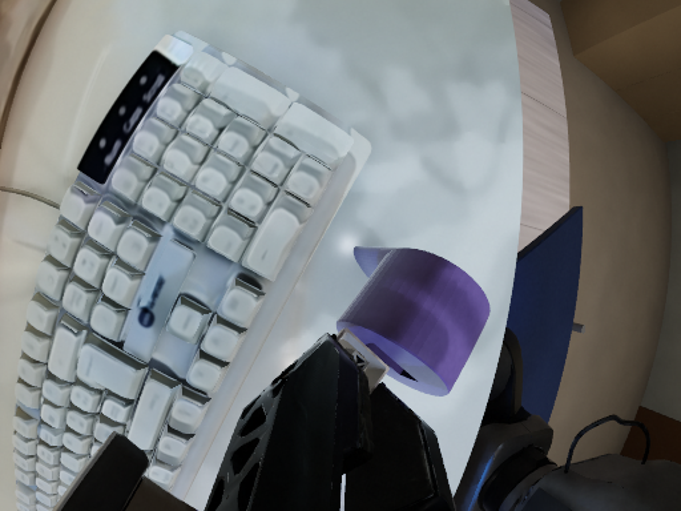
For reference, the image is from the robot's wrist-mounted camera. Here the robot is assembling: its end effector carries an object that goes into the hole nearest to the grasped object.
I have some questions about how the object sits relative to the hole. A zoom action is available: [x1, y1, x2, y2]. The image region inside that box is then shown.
[290, 260, 460, 430]
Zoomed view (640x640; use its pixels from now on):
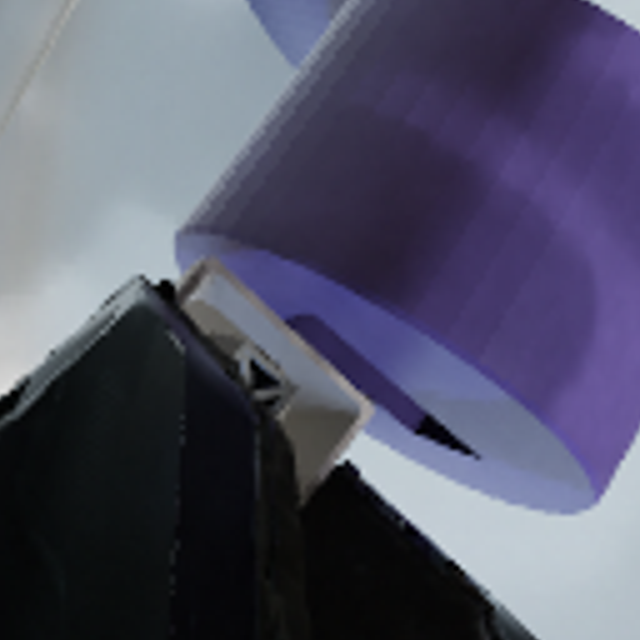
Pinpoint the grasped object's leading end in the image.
(275, 330)
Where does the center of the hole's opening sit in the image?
(375, 385)
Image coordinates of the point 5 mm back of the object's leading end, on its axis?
(243, 371)
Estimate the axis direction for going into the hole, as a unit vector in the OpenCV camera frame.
[0.58, -0.71, 0.40]
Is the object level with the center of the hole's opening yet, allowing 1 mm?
yes
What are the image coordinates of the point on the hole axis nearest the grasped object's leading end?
(372, 391)
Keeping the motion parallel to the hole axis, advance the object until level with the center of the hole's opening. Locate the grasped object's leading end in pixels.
(278, 324)
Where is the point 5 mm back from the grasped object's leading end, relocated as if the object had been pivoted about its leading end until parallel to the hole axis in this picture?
(244, 372)
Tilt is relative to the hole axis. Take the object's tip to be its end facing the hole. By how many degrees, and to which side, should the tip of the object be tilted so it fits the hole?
2° to the left
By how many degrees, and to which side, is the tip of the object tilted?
2° to the right
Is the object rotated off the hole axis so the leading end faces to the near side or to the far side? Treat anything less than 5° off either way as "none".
none
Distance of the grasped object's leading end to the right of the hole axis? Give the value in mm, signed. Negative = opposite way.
-10.9
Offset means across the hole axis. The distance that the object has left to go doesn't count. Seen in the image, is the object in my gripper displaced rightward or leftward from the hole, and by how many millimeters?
Leftward, 10.9 mm
